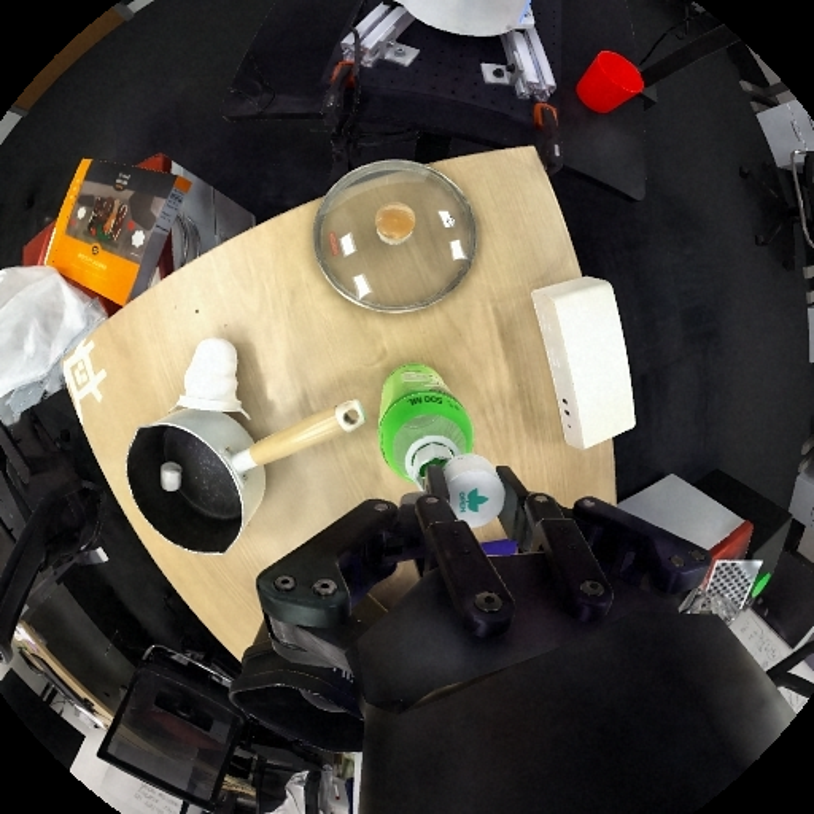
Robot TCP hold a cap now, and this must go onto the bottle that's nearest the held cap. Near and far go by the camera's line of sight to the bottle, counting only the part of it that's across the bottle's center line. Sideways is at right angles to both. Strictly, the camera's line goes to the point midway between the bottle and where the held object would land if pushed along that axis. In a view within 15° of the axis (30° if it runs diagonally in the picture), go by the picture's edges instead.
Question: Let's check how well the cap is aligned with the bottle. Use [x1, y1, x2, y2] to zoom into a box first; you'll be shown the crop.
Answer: [370, 380, 550, 560]
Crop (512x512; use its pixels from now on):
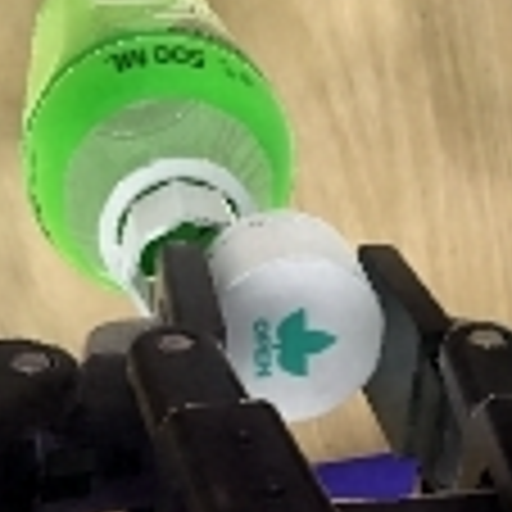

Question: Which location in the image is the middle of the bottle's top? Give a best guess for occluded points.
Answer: (190, 275)

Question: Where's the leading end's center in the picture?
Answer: (275, 289)

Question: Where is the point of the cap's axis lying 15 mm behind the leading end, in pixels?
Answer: (289, 328)

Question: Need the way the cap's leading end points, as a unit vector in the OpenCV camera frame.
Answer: [0.01, -0.22, 0.98]

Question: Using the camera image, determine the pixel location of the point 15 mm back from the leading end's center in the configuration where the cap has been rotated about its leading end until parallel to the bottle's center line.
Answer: (293, 330)

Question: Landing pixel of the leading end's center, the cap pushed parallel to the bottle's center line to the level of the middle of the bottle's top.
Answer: (265, 266)

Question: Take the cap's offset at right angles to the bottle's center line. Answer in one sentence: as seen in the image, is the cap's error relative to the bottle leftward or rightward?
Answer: Its error is rightward.

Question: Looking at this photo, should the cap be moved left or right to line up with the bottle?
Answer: It should be moved left.
